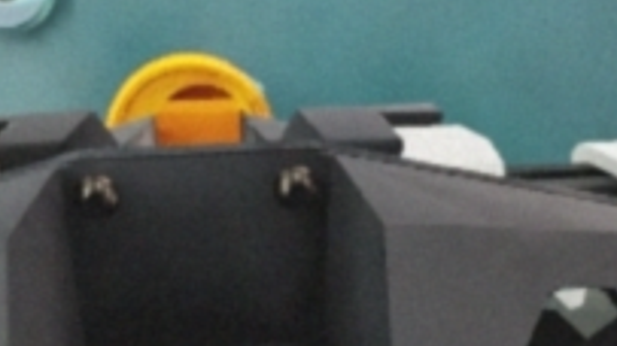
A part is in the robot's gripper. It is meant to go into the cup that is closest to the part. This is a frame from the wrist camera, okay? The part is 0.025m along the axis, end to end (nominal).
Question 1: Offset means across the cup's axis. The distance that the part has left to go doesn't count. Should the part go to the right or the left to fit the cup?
It should go to the left.

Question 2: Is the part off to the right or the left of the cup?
It's off to the right.

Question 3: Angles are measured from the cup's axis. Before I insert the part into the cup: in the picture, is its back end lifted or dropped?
Dropped

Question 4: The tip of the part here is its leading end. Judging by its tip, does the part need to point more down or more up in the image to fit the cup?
down
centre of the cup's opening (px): (188, 141)
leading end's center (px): (200, 136)
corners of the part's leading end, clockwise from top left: (162, 101), (235, 98), (237, 169), (166, 172)
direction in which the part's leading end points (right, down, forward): [0.02, -0.21, 0.98]
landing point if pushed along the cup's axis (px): (201, 135)
